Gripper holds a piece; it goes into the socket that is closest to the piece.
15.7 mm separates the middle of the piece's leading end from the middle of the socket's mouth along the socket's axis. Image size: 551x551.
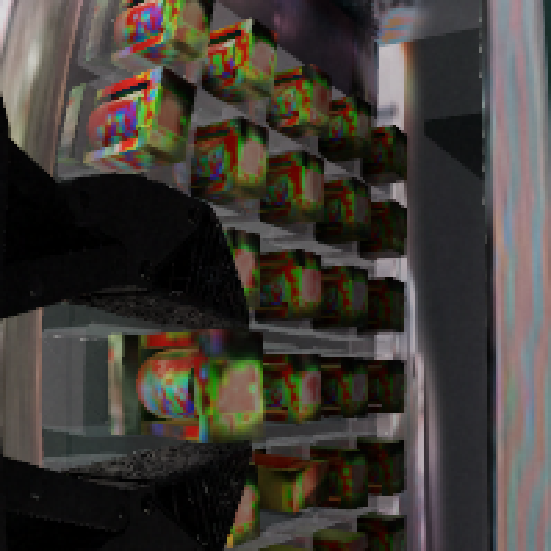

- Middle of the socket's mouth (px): (126, 382)
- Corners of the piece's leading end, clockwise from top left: (107, 344), (180, 347), (181, 419), (108, 422)
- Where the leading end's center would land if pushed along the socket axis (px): (117, 382)
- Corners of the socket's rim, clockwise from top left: (86, 322), (166, 331), (164, 435), (84, 439)
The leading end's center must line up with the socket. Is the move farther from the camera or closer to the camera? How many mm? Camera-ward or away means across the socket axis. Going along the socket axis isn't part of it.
4.8 mm farther
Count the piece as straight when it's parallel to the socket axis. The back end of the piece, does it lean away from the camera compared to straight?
No
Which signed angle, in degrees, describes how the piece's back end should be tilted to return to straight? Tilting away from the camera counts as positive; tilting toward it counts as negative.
+10.8°
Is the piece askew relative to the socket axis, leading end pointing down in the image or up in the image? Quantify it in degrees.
0.3 deg down
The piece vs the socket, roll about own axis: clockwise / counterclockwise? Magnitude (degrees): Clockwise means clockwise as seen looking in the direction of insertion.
1.6 deg counterclockwise
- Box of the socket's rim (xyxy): [84, 322, 166, 439]
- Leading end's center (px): (145, 383)
